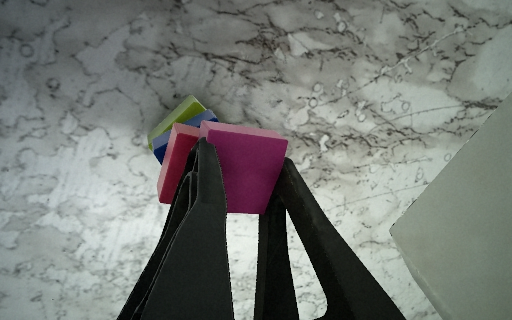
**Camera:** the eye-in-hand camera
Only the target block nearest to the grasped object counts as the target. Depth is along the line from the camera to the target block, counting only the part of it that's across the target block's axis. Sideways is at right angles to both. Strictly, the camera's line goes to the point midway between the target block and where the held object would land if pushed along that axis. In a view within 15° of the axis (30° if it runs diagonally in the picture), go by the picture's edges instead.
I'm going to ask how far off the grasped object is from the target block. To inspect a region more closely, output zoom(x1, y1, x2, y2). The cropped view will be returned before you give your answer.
zoom(140, 20, 390, 270)
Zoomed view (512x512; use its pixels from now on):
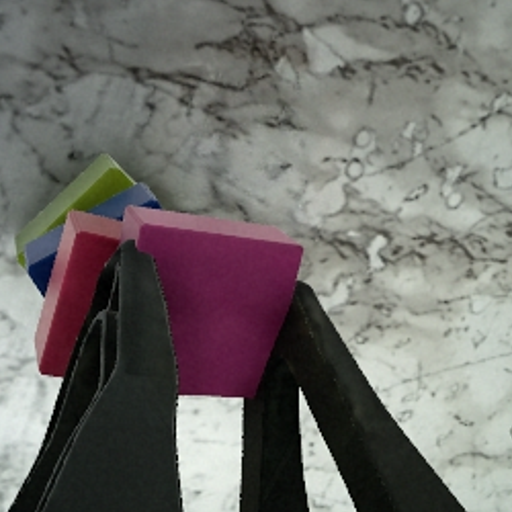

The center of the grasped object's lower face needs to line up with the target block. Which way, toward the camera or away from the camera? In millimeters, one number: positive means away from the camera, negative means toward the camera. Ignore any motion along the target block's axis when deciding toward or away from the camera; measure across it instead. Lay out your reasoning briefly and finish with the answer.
Leading end at x=188, y=291, target block at x=135, y=320
Gap along the axis ≈ 1.3 mm
Pushed straight on, it lands at x=186, y=289
Its miss has a component of 3.5 px toward the camera
Scale that way ≈ 4.69 px/mm
Offset = 3.5 / 4.69 = 0.7 mm
Final answer: +0.7

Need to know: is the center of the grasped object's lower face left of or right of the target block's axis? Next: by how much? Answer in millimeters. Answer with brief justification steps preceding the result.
Leading end at x=188, y=291, target block at x=135, y=320
Gap along the axis ≈ 1.3 mm
Pushed straight on, it lands at x=186, y=289
Its miss has a component of 59.4 px right
Scale that way ≈ 5.25 px/mm
Offset = 59.4 / 5.25 = 11.3 mm
Final answer: Right, 11.3 mm

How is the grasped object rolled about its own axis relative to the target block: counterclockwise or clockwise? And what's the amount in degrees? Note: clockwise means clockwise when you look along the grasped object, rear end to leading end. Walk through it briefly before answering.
Across its leading end, its midline runs from x=173, y=363 to x=203, y=215
Matched to the target block, that would run from x=166, y=363 to x=211, y=216
So it's rolled about 6° counterclockwise
Final answer: Counterclockwise, 6°

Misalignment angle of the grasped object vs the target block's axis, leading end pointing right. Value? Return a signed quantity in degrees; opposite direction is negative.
-2

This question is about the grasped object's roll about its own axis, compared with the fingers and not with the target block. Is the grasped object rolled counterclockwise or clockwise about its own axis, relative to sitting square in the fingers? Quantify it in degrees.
Counterclockwise, 7°

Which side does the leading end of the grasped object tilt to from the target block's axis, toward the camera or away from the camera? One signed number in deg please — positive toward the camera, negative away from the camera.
-2
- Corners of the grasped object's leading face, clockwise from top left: x=125, y=204, x=276, y=226, x=243, y=368, x=98, y=358
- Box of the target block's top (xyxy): [36, 230, 232, 399]
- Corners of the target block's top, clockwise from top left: x=77, y=230, x=232, y=265, x=187, y=399, x=36, y=376
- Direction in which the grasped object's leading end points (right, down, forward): [-0.32, -0.32, 0.89]
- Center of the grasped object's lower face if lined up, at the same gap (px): x=137, y=323
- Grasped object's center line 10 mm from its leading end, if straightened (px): x=201, y=312
